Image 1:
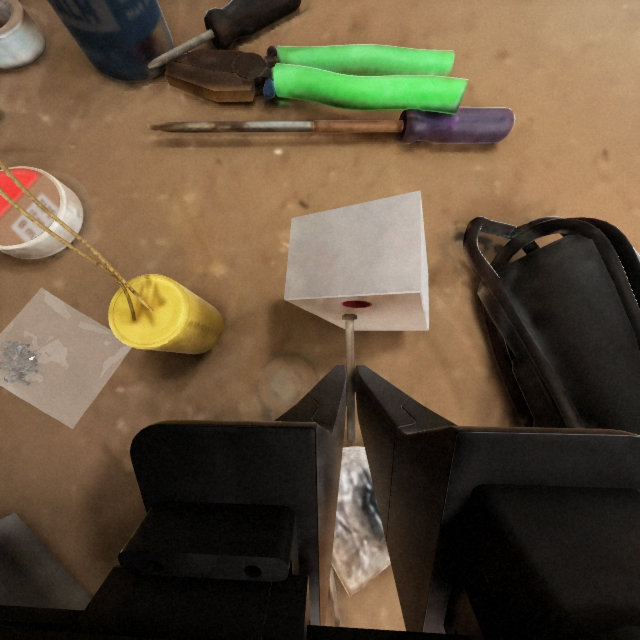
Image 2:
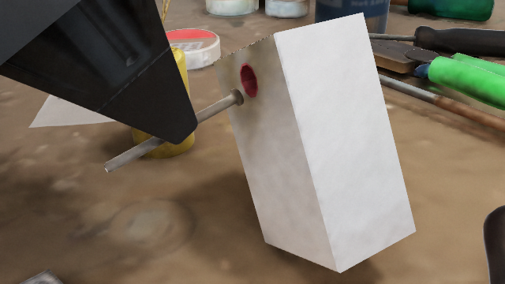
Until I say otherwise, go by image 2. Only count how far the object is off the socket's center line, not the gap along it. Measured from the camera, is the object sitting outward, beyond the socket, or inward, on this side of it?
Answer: Outward
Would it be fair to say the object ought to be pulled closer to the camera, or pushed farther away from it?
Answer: pulled
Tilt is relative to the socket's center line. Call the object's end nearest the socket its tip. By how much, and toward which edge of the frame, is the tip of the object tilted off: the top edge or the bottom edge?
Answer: 11° toward the top edge
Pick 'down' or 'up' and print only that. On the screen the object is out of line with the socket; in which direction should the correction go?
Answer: up
